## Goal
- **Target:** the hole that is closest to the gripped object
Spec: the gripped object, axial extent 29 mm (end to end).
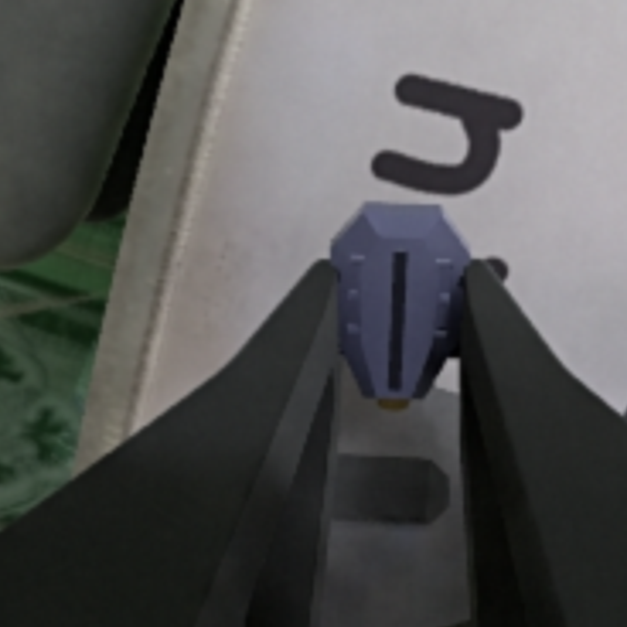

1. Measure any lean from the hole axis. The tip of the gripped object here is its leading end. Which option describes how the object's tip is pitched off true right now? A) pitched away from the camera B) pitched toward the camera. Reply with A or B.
B
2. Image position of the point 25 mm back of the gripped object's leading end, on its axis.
(401, 235)
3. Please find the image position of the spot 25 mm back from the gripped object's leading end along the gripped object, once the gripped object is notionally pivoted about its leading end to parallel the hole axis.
(401, 242)
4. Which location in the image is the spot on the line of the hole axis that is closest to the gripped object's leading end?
(380, 390)
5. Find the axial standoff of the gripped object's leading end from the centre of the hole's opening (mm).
19.0 mm
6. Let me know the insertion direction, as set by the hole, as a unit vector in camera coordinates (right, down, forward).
[-0.03, 0.95, 0.30]
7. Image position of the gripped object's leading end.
(393, 401)
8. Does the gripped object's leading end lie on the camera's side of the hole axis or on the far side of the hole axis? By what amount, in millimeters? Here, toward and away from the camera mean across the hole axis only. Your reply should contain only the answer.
camera's side, 2.7 mm
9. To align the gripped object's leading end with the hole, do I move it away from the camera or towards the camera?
away
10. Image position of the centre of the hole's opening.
(376, 487)
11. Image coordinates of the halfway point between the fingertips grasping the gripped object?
(400, 293)
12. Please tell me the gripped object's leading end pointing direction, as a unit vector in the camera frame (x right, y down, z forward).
[-0.03, 0.97, 0.22]
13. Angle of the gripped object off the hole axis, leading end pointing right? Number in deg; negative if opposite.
0
